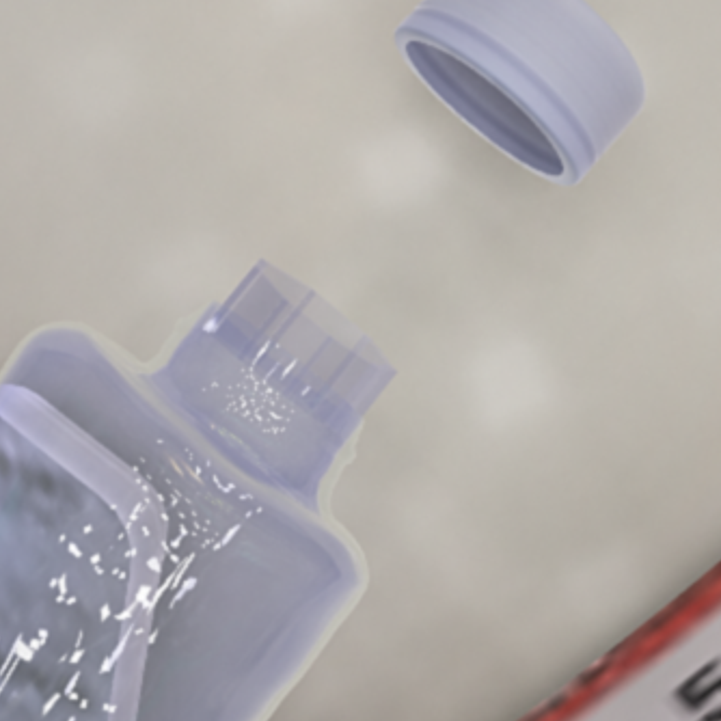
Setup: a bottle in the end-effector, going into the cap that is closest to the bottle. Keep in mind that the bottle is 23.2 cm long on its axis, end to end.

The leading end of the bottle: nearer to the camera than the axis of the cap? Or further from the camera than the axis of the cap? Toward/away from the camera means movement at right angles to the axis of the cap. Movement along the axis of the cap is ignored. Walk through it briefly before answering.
Leading end at (323, 315), cap at (484, 108)
Gap along the axis ≈ 34.6 mm
Pushed straight in, it lands at (486, 122)
Its miss has a component of 9.3 px further from the camera
Scale that way ≈ 1.57 px/mm
Offset = 9.3 / 1.57 = 5.9 mm
So: further
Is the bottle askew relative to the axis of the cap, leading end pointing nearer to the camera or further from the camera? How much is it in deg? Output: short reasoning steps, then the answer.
If it were straight, the bottle would be seen about 96° from end-on
It's seen about 82° from end-on
Its tail end leans 96 - 82 = 14° nearer to the camera, so its leading end points further from the camera
So: further, 14°
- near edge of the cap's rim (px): (500, 89)
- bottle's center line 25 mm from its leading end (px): (208, 460)
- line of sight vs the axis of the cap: 77°
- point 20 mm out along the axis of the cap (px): (384, 224)
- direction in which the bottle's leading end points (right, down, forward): [0.62, -0.79, 0.06]
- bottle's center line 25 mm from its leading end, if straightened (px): (215, 454)
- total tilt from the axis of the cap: 14°
